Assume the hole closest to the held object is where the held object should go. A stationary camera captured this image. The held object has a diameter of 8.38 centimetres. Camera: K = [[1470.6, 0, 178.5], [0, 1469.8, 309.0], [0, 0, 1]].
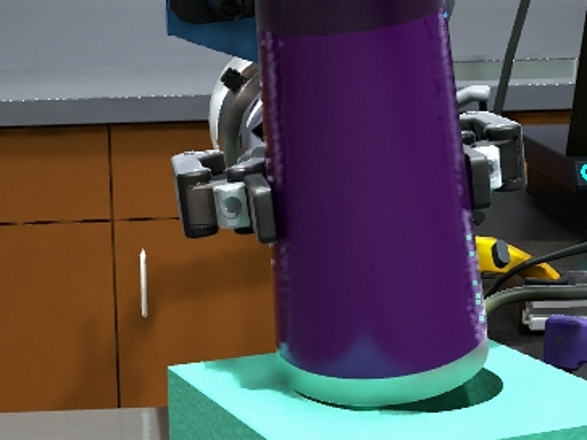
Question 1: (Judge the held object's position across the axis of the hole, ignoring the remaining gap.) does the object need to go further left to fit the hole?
no

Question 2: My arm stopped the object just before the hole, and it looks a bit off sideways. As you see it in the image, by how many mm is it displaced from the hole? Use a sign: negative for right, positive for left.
+5 mm

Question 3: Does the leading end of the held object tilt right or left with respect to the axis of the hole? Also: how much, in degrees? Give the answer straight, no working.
Right, 5°

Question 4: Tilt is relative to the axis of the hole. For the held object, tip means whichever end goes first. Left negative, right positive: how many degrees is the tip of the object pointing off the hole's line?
5°

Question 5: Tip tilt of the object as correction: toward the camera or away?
As correction, the tip should be tilted 10° toward the camera.

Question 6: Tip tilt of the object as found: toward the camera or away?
As found, the tip is tilted 10° away from the camera.

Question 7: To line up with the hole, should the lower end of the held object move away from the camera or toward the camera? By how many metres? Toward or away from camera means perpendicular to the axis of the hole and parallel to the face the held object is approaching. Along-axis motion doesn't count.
Can't tell exactly from this view: probably between 0.007 m toward and 0.003 m away. I'd look again from closer, or from another side.
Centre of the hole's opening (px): (395, 381)
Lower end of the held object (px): (382, 358)
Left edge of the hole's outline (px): (290, 380)
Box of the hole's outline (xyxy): [290, 353, 503, 414]
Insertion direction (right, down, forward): [0.03, 0.97, 0.24]
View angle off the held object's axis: 64°
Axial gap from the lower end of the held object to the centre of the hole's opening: 0.009 m
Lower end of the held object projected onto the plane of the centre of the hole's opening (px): (382, 380)
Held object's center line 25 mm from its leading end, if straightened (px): (382, 297)
